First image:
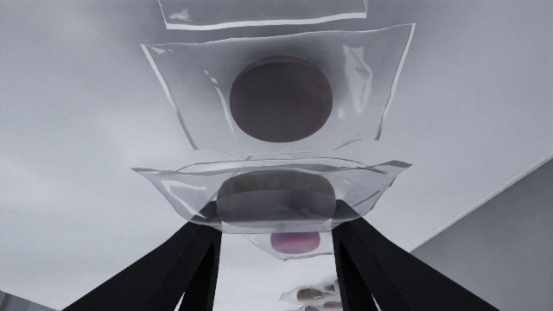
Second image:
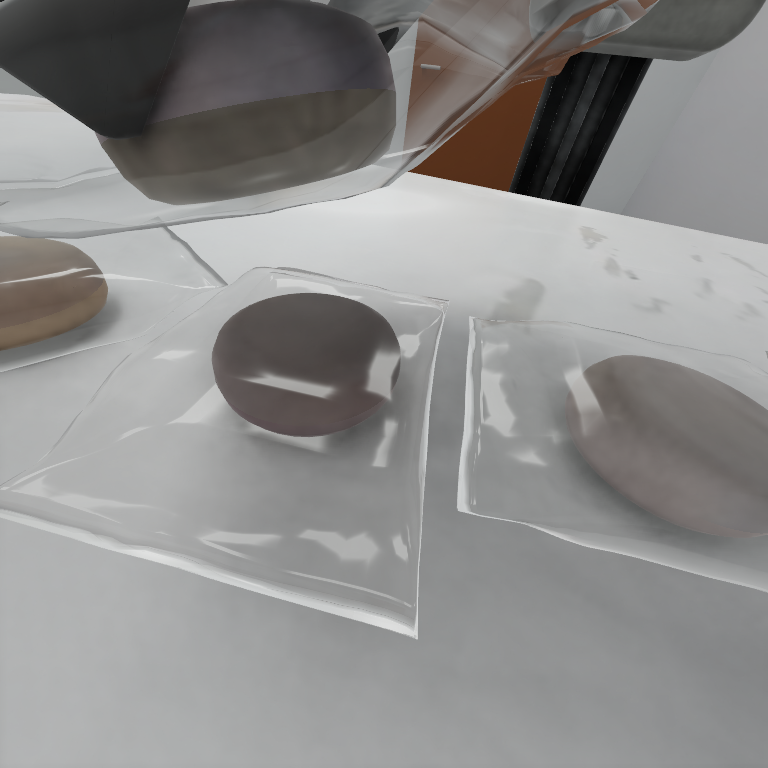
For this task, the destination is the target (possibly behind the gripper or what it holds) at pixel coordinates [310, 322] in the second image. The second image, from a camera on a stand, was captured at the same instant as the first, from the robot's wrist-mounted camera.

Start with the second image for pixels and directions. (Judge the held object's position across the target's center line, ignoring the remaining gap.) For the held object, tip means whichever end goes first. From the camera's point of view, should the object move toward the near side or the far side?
Toward the near side.
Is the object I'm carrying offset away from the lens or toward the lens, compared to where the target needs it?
It's offset away from the lens.
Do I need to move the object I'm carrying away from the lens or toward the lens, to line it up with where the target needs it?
I need to move it toward the lens.
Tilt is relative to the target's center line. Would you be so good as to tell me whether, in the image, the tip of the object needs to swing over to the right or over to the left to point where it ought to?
It needs to swing 13° over to the left.
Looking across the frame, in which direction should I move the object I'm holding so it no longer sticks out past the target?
To the right.
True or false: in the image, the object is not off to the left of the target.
False
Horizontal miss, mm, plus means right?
-3.4 mm
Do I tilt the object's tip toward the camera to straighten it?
No.
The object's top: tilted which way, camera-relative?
Away from the camera.
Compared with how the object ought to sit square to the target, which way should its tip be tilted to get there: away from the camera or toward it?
Away from the camera
